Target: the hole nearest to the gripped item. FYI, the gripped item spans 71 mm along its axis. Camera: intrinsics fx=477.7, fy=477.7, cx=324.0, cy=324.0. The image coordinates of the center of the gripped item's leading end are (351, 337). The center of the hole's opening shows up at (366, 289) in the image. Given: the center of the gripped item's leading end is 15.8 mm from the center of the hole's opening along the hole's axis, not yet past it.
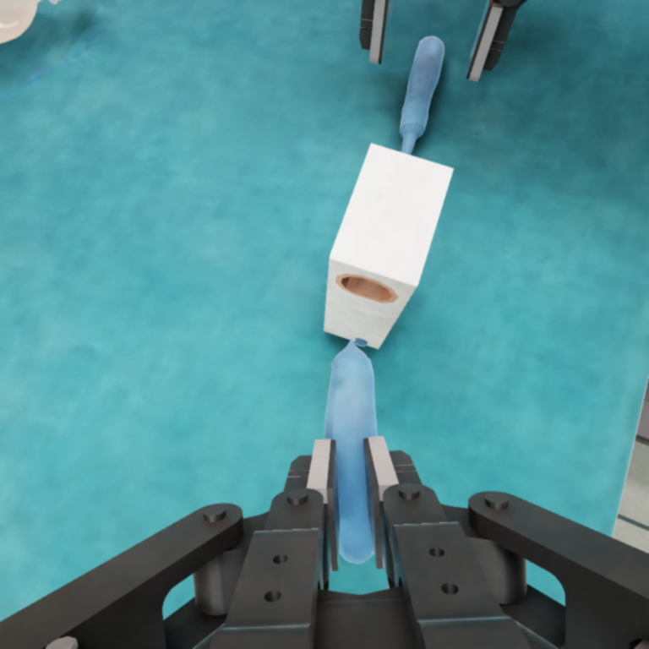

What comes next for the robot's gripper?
Tilt the gripped item's back end 17.4° left, pivoting on its leading end. Move the gripped item 7.2 mm to the near side. Then slide it straight in.
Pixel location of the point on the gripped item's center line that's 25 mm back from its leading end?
(350, 410)
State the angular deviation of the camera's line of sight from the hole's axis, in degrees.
69.6°
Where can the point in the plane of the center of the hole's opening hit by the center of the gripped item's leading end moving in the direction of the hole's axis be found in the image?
(365, 296)
